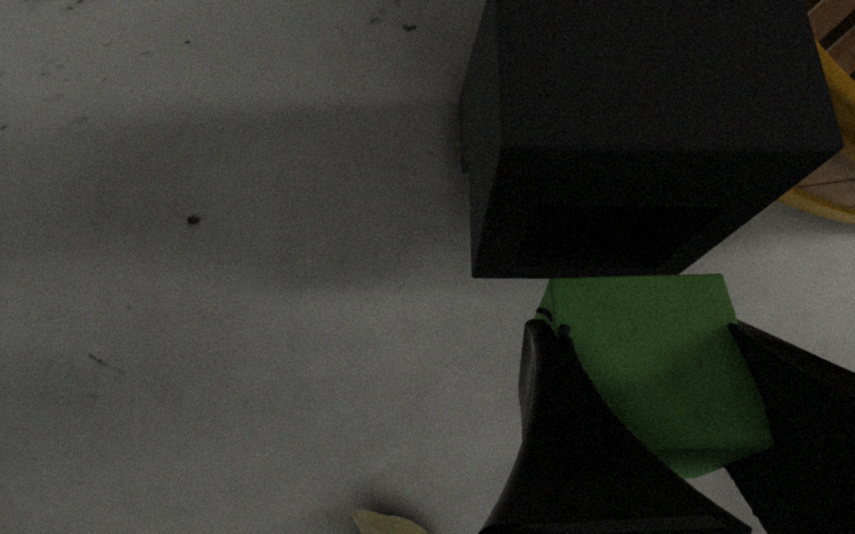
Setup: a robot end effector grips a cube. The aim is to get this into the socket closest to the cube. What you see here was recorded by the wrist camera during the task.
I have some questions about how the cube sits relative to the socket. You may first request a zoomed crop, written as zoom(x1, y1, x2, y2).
zoom(400, 90, 840, 530)
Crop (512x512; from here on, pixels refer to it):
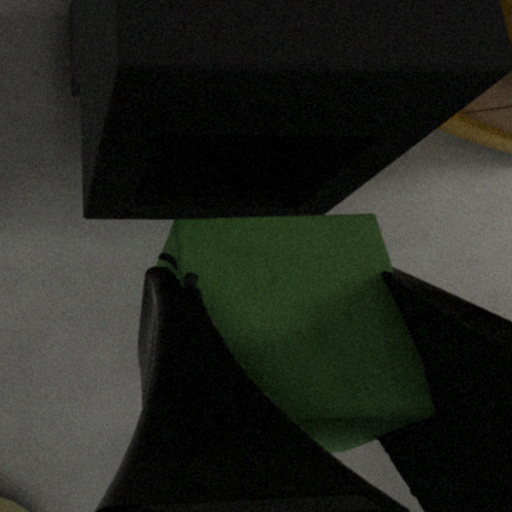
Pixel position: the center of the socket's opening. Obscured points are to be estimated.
(239, 175)
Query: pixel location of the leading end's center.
(246, 256)
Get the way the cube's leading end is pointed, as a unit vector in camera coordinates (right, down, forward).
[-0.04, -0.87, 0.49]
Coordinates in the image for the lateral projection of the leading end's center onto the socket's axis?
(248, 255)
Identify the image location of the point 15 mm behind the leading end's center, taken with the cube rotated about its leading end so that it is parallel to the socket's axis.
(255, 335)
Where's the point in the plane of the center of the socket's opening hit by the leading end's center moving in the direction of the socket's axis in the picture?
(237, 176)
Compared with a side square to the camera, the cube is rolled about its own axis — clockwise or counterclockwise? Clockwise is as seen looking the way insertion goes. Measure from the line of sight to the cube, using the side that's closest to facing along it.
clockwise
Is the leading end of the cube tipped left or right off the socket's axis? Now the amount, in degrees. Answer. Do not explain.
6 degrees left
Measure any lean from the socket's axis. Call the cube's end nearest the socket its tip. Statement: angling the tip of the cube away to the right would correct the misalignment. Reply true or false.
true
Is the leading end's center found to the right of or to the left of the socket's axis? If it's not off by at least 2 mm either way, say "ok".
ok
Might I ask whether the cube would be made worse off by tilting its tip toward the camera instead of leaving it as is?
No
